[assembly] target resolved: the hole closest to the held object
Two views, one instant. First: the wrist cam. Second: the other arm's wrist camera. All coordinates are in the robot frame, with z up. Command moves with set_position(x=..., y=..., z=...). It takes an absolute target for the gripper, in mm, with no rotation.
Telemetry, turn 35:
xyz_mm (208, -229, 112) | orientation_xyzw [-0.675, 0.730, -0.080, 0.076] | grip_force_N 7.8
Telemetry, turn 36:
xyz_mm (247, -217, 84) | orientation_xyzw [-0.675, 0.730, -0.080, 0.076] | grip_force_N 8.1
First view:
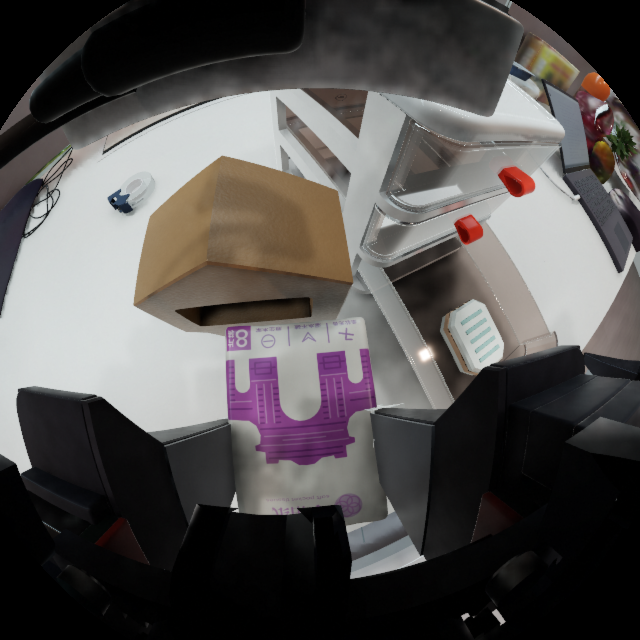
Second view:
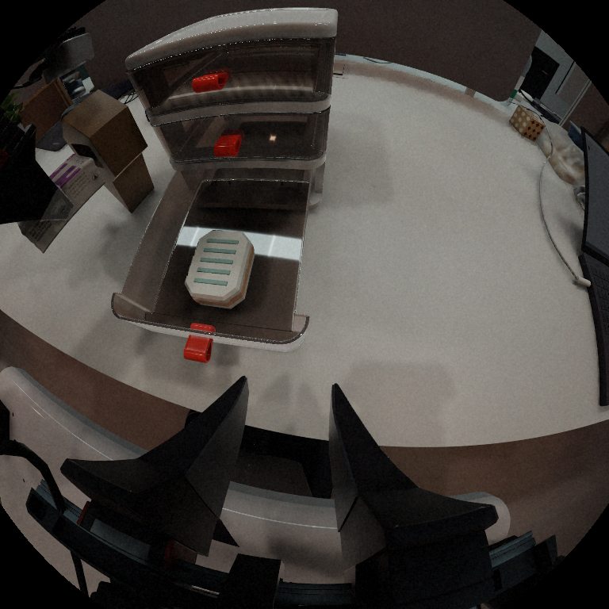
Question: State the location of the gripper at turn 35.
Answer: (208, -229, 112)
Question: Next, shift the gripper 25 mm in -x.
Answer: set_position(x=222, y=-217, z=84)
